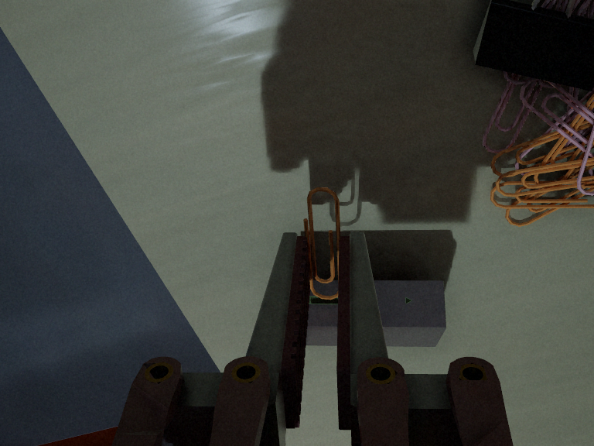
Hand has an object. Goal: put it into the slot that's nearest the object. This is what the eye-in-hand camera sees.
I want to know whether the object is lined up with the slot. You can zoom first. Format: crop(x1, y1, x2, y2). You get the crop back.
crop(260, 230, 390, 360)
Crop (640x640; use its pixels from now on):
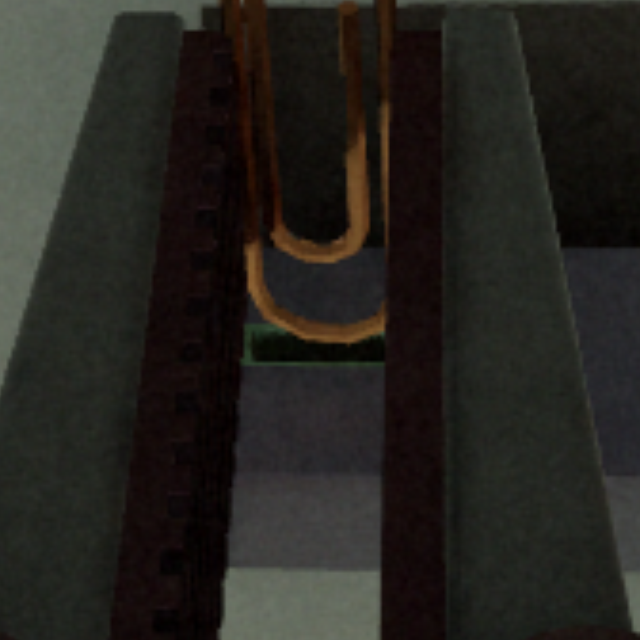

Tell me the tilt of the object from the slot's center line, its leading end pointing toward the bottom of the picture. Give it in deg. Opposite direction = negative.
+24

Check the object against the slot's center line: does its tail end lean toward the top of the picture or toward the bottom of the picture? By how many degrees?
up, 24 degrees

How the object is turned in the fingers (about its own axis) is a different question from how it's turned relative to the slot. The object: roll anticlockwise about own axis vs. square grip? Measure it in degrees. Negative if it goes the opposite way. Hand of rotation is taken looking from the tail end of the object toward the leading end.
-7

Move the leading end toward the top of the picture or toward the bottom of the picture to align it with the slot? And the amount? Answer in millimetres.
up, 0.9 mm

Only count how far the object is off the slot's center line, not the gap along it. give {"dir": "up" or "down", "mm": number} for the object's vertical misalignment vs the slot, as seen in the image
{"dir": "down", "mm": 0.9}

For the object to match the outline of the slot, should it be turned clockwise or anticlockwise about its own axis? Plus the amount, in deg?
anticlockwise, 6 degrees
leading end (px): (328, 337)
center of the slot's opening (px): (337, 345)
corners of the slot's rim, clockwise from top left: (249, 328), (425, 328), (425, 363), (248, 362)
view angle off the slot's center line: 15 degrees
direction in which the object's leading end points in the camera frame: [0.07, 0.71, 0.70]

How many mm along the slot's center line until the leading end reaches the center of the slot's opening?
Hard to tell from nearly end-on: about 0 to 10 mm. A look from the side would help.
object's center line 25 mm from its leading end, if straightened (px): (312, 225)
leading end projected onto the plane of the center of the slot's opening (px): (331, 358)
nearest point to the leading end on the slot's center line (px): (334, 324)
